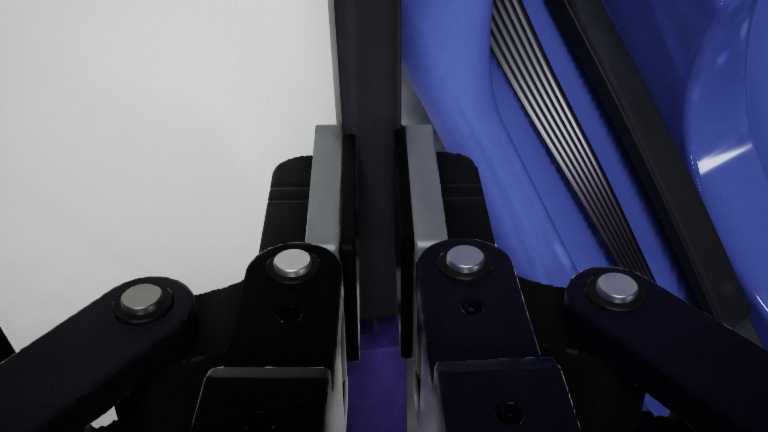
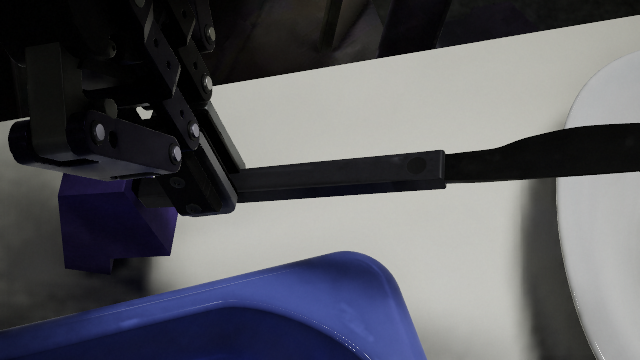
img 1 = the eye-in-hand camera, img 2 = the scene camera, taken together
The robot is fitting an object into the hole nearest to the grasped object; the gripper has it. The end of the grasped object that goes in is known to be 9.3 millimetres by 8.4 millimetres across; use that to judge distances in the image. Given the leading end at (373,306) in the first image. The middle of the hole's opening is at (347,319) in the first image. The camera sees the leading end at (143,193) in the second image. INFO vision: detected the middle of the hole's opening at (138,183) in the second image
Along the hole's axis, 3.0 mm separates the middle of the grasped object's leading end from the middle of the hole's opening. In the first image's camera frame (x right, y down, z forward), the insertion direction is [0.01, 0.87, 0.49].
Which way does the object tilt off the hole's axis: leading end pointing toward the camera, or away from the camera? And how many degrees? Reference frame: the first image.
Away, 1°
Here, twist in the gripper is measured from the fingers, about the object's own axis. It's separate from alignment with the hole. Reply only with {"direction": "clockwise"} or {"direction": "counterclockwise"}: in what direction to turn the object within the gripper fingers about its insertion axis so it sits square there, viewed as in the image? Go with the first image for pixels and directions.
{"direction": "clockwise"}
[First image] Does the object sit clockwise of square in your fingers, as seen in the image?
No
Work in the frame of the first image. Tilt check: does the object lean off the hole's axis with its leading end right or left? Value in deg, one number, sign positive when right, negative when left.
1
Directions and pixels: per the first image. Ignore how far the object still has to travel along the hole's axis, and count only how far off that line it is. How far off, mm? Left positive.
-5 mm
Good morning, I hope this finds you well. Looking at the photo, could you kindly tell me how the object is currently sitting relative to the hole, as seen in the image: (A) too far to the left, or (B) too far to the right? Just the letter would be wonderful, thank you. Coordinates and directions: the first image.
B
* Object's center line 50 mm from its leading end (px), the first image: (365,58)
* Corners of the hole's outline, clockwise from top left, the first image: (315,308), (371,301), (380,332), (322,339)
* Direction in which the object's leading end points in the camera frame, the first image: [0.02, 0.87, 0.50]
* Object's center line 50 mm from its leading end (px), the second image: (272,182)
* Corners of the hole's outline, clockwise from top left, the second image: (136,163), (146,178), (141,203), (130,189)
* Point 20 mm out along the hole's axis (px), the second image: (189,180)
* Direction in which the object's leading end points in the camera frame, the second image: [-0.96, 0.08, 0.28]
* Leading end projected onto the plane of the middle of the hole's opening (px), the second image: (135,193)
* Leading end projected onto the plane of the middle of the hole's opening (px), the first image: (373,319)
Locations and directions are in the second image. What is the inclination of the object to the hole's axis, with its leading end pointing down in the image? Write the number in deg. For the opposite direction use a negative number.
1
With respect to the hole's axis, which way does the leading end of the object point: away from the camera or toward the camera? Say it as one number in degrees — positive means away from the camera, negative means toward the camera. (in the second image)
0
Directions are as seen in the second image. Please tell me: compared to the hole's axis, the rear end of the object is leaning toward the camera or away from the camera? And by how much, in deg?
0°
